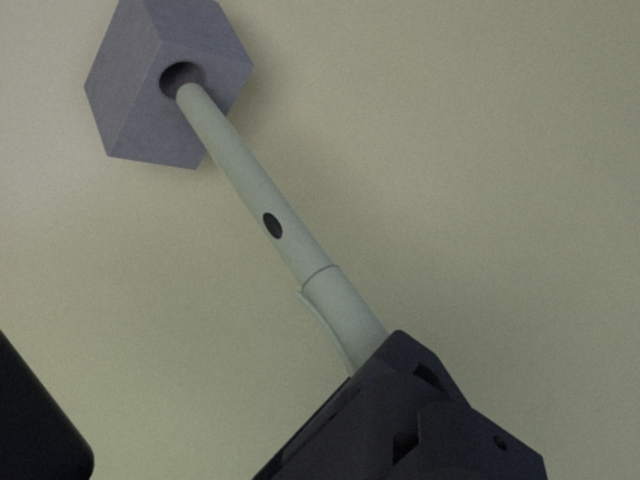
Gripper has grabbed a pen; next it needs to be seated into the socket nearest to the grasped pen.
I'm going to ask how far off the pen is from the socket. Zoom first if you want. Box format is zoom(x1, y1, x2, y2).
zoom(110, 40, 280, 210)
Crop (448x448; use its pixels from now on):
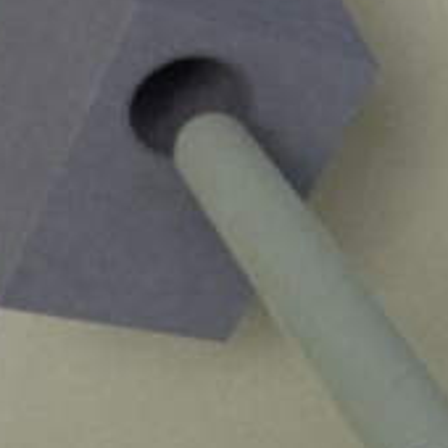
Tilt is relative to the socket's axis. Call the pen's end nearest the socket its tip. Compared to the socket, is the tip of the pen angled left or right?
Left.
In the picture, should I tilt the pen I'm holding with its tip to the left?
No
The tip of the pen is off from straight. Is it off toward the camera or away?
toward
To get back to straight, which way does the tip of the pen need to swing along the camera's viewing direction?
Away from the camera
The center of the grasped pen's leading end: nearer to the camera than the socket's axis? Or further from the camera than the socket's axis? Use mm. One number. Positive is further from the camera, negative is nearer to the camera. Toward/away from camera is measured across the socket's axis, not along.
3
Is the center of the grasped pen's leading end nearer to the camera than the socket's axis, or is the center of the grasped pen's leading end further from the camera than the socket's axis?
further
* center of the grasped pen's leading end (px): [202, 135]
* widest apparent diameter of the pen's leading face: 73 px
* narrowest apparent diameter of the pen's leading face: 49 px
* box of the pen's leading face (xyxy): [168, 106, 235, 164]
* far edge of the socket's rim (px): [208, 149]
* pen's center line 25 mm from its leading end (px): [295, 266]
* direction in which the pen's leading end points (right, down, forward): [-0.53, -0.73, 0.43]
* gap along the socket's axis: 3 mm
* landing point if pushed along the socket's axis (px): [195, 121]
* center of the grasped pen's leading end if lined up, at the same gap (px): [194, 121]
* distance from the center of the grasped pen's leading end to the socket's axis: 3 mm
